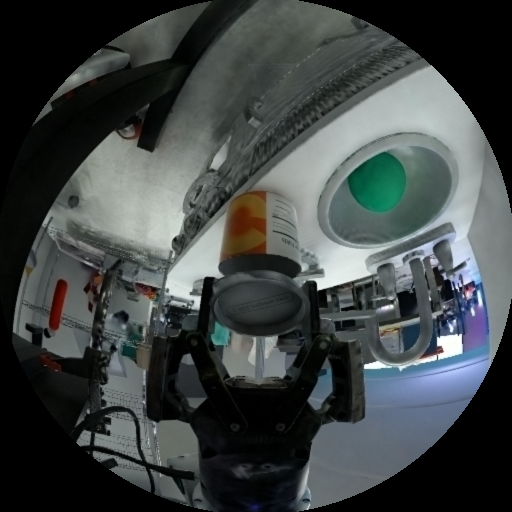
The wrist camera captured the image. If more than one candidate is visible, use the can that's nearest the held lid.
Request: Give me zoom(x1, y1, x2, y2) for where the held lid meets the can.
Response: zoom(160, 190, 340, 370)
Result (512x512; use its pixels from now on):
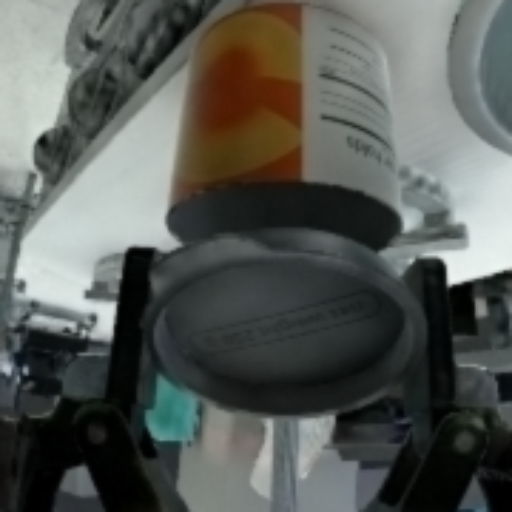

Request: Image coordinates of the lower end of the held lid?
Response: [284, 322]

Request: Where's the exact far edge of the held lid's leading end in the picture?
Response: [282, 386]

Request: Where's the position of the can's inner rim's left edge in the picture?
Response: [171, 229]

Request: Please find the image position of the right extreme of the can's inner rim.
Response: [396, 233]

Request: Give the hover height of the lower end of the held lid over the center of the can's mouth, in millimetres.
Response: 26.4

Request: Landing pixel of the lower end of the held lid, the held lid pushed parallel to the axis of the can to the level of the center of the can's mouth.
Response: [286, 220]

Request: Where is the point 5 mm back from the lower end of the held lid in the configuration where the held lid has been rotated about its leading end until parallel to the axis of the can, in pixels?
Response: [283, 342]

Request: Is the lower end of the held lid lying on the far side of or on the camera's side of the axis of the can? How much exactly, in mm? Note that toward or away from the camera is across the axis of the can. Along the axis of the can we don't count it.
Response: 8.4 mm to the camera's side

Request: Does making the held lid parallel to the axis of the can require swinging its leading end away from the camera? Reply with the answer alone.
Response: no

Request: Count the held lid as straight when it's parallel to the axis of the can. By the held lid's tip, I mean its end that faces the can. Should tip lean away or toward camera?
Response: toward
